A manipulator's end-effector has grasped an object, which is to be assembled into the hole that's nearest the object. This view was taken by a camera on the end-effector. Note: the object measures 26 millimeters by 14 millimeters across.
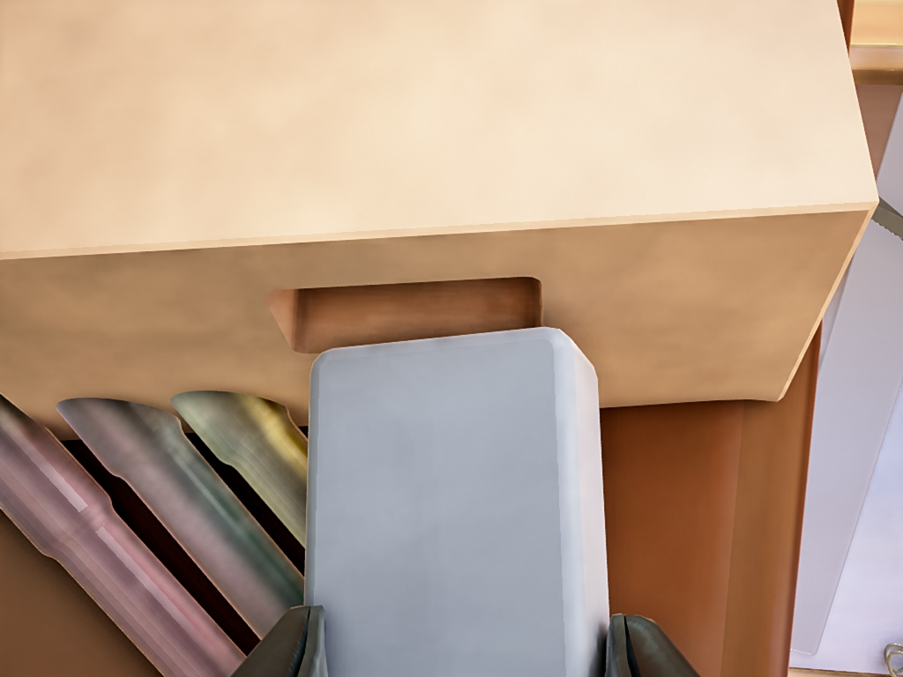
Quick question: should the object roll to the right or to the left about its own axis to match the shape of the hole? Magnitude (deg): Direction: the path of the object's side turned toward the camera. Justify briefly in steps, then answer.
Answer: Across its leading end, its midline runs from (337, 363) to (582, 339)
Matched to the hole, that would run from (328, 356) to (585, 347)
So it's rolled about 13° to the left
Final answer: 13° right
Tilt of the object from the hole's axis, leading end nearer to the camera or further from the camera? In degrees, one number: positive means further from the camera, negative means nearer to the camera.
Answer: -9
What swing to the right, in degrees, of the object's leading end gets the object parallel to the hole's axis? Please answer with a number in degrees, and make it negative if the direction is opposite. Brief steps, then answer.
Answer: Leading end at (455, 352)
20 mm back along its center line: (458, 558)
If it were straight, that would be at (458, 552)
The difference has a component of 0.6 px to the right
At about 10.84 px/mm, that's 0.6 / 10.84 = 0.1 mm
Its back end leans asin(0.1 / 20) = 0° that way
Final answer: 0
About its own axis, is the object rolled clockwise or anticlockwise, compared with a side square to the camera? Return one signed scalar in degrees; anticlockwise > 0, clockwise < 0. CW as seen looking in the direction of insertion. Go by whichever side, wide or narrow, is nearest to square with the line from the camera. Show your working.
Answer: Across its leading end, its midline runs from (337, 363) to (582, 339)
Square to the camera, that would run from (326, 353) to (584, 350)
So it's rolled about 18° anticlockwise
Final answer: 18
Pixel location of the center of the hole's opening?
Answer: (409, 317)
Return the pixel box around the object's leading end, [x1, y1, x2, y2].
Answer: [307, 319, 596, 379]
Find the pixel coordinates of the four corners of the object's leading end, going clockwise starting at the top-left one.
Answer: (307, 346), (566, 319), (596, 357), (363, 379)
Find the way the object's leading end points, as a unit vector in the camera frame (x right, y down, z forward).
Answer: [-0.01, -0.96, 0.28]
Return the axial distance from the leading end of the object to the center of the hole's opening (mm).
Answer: 3.8
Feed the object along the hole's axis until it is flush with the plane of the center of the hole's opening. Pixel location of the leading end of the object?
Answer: (455, 318)
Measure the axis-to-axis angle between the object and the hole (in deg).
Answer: 9
